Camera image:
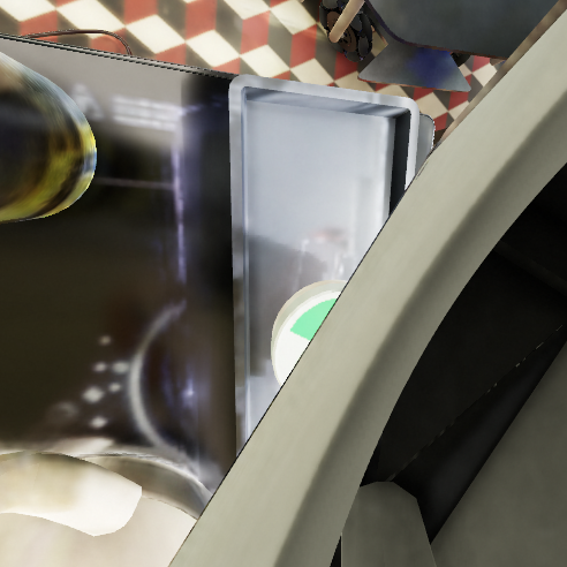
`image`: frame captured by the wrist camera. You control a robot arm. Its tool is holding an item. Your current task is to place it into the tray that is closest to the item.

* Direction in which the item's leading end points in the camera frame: [-0.28, -0.22, 0.94]
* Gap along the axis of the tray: 17 mm
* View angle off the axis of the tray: 27.9°
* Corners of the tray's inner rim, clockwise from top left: (239, 85), (411, 108), (380, 488), (246, 521)
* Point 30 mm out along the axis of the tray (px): (339, 353)
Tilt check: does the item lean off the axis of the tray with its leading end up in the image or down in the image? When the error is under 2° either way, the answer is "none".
none
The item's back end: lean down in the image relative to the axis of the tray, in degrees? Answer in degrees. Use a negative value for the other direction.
0.8
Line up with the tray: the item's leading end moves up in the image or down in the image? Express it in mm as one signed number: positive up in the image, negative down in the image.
-4
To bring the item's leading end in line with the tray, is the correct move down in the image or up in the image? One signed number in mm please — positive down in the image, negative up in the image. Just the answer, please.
4
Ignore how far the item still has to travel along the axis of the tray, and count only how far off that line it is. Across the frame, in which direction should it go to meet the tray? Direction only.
right
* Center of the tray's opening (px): (324, 327)
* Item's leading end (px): (330, 334)
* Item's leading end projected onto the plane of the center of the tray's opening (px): (321, 321)
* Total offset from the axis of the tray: 4 mm
